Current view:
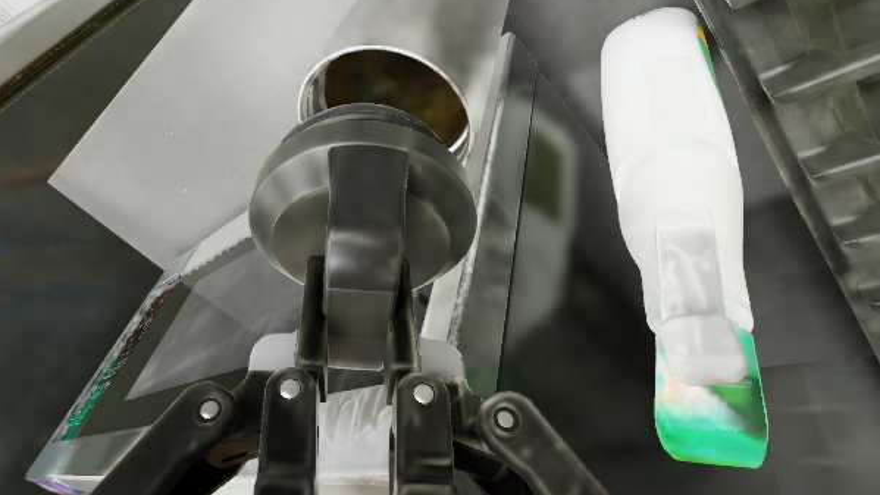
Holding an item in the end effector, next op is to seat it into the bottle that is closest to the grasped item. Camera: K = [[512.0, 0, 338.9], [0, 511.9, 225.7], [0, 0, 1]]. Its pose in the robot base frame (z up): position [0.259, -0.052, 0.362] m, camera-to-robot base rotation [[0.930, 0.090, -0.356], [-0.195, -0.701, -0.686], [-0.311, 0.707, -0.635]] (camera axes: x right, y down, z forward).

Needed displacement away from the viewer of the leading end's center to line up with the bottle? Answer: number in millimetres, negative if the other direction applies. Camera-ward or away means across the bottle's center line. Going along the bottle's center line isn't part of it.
1.1

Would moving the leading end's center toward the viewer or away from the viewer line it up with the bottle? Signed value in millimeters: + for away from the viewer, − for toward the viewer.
1.1

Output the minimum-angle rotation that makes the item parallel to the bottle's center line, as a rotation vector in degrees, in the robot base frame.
[-3, -14, 0]

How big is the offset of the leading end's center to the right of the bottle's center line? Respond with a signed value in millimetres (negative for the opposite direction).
0.2

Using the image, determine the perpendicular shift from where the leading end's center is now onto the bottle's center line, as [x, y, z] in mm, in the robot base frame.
[-0.6, -0.9, 0.0]

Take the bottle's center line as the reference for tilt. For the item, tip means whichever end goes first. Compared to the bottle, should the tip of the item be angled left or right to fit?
Right.

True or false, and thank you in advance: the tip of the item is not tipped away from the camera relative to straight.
False

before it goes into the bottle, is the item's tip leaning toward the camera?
no
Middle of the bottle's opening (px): [381, 130]
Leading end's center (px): [363, 172]
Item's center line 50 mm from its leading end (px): [358, 282]
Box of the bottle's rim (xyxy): [300, 49, 469, 194]
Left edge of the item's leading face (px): [281, 151]
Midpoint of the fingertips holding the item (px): [357, 276]
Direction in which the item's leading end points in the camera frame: [0.06, -0.74, 0.67]
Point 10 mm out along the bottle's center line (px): [374, 145]

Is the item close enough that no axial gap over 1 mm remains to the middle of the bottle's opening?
No
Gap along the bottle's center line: 27.8 mm
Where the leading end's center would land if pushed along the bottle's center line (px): [382, 128]
